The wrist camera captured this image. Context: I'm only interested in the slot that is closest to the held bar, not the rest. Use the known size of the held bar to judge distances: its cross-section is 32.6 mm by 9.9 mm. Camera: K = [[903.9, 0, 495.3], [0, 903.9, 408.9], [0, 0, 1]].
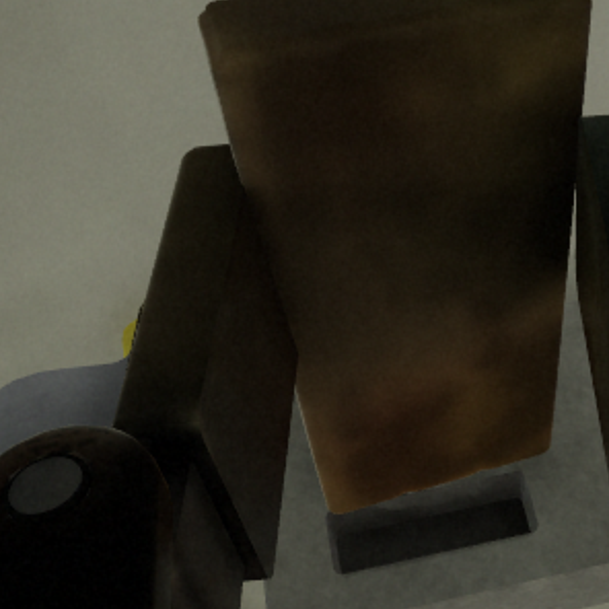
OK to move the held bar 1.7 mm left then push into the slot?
No. Tilt the held bar's tail end 10° towards the camera, pivoting on its leading end. Roll it 7° clockwise, as seen from its tail end. Then make that move, and guide it straight in.

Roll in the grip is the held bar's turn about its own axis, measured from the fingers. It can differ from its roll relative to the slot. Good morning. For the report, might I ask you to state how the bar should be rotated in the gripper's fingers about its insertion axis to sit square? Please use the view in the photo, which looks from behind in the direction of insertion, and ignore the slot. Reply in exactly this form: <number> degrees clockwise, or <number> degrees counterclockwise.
17 degrees clockwise

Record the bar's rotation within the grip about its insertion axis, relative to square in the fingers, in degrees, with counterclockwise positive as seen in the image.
+17°

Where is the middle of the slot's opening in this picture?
(431, 521)

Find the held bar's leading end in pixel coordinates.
(434, 459)

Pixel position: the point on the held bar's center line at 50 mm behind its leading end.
(410, 169)

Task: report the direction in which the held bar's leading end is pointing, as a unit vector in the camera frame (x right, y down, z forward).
[-0.01, 0.62, 0.79]

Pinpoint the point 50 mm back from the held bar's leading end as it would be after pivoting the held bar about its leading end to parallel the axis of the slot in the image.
(406, 236)

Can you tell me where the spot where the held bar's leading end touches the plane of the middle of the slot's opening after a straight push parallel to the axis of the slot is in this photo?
(441, 517)
